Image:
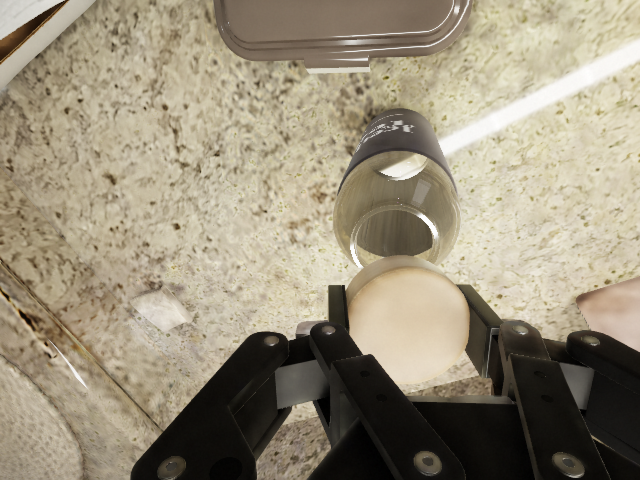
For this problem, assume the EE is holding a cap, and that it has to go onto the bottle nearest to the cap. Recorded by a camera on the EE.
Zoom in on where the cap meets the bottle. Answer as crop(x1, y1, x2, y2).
crop(290, 150, 510, 370)
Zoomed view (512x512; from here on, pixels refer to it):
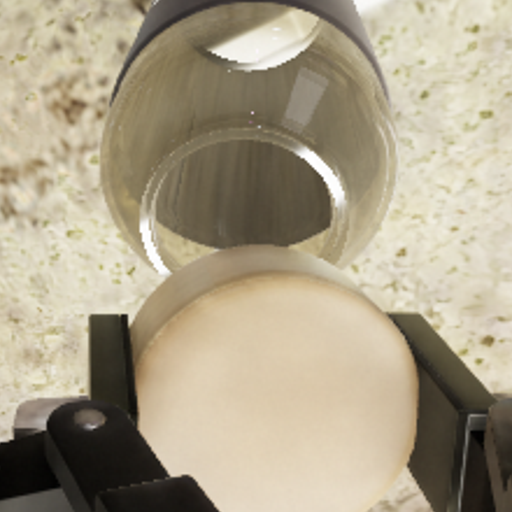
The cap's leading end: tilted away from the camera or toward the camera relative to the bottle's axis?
away
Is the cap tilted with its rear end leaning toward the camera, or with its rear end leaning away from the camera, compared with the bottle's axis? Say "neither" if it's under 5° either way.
toward
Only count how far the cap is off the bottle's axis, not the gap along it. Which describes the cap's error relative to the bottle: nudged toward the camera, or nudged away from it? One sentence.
It's nudged away from the camera.
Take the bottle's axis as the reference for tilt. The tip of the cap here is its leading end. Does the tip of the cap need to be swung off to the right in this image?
Yes.
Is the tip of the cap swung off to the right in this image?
No.
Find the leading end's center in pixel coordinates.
(251, 368)
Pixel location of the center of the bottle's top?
(241, 225)
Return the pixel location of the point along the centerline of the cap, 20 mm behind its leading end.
(273, 415)
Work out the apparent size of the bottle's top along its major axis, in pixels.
210 px
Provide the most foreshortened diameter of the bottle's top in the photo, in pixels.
181 px
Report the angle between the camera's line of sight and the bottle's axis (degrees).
27°
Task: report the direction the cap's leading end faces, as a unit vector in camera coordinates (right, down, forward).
[0.02, -0.22, 0.97]
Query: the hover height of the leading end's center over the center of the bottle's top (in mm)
19.1 mm
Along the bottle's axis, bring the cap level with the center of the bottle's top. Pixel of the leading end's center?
(252, 313)
